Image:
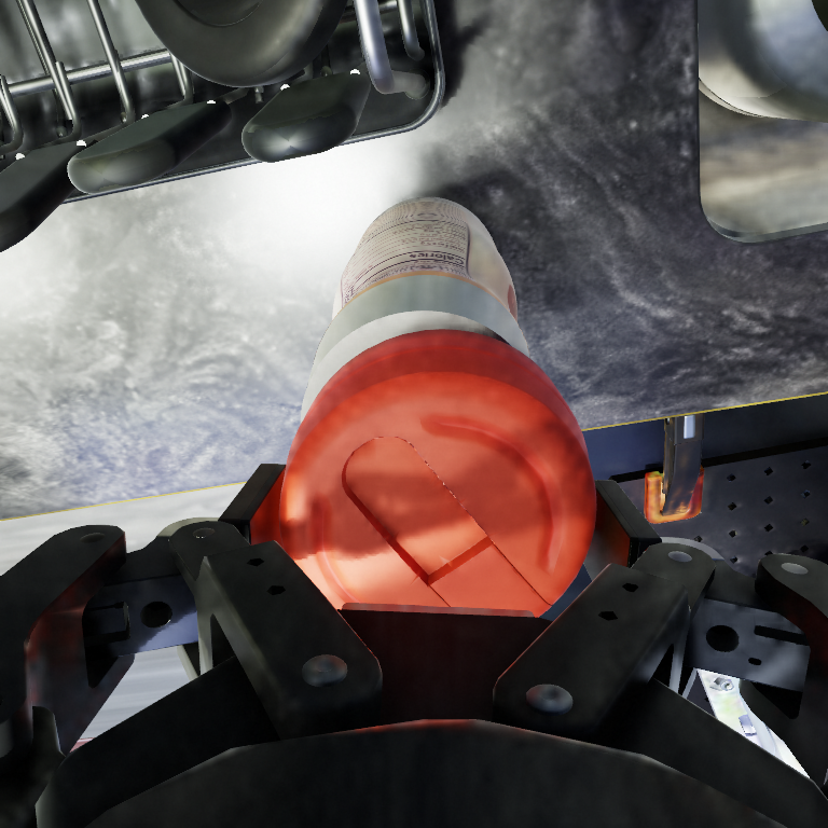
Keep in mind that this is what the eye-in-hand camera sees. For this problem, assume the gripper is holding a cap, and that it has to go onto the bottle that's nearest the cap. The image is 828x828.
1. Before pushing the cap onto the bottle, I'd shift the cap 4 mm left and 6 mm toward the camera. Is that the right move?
No. Tilt the cap's tail end 4° away from the camera, pivoting on its leading end. Then make that move, and guide it straight on.
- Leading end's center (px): (434, 465)
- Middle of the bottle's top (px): (421, 429)
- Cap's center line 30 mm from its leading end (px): (435, 527)
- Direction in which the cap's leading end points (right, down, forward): [0.03, -0.39, 0.92]
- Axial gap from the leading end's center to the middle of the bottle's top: 9 mm
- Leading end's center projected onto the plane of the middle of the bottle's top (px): (435, 448)
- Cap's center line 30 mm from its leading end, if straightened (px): (433, 535)
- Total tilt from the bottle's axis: 4°
